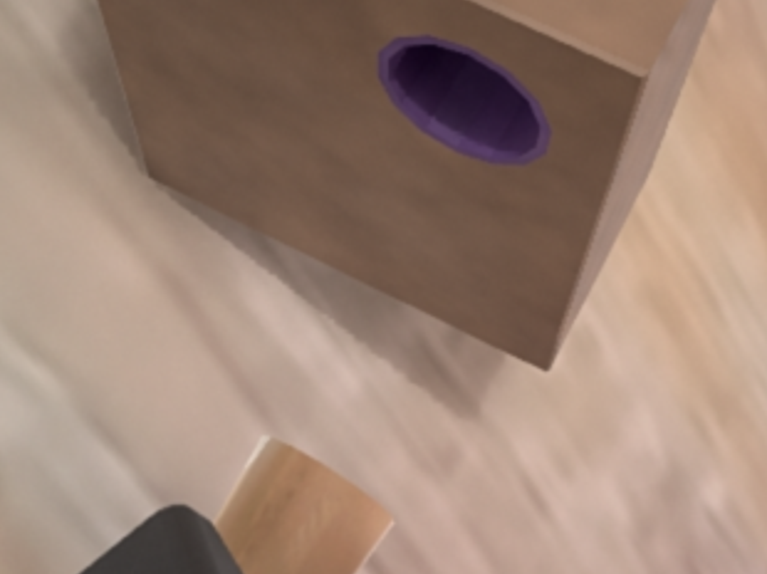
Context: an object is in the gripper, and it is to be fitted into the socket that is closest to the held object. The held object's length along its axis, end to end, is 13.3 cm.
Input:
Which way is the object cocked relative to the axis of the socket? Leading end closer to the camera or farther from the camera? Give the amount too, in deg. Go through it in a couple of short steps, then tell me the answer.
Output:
If it were straight, the object would be seen about 76° from end-on
It's seen about 83° from end-on
Its back end leans 83 - 76 = 7° farther from the camera, so its leading end points closer to the camera
=> 7 degrees closer
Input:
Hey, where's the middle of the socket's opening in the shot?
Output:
[462, 103]
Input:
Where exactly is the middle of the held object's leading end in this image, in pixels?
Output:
[328, 479]
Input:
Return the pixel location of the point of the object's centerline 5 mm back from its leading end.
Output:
[291, 535]
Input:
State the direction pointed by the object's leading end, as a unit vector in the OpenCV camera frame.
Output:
[0.53, -0.80, 0.29]
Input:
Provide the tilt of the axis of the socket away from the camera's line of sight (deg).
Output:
60
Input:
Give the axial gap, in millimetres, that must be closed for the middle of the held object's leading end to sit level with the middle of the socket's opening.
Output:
34.3 mm
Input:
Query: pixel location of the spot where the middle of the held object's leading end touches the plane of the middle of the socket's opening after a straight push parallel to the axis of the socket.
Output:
[522, 136]
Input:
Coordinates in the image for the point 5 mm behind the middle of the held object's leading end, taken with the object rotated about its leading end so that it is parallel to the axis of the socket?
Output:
[295, 537]
